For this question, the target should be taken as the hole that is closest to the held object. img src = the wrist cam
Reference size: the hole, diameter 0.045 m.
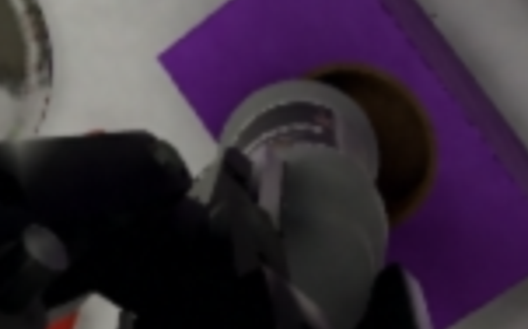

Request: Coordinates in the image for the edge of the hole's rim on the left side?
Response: (275, 143)

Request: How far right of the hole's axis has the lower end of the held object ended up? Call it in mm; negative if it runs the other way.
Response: -12.2

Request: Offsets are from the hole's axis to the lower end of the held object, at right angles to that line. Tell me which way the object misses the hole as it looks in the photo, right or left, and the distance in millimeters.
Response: Left, 12.2 millimeters

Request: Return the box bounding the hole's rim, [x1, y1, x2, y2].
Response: [276, 70, 428, 227]

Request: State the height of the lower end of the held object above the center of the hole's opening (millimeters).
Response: 11.7 mm

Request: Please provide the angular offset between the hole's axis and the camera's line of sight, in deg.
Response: 23°

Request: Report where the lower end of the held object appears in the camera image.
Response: (297, 157)

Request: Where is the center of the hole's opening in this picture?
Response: (351, 148)

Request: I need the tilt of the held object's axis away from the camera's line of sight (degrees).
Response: 20°

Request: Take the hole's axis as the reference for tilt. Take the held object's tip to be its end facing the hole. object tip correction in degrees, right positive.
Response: 18

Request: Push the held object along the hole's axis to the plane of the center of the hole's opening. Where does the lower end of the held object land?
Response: (309, 143)

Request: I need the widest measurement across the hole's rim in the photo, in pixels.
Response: 161 px

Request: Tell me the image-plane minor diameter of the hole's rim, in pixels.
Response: 148 px
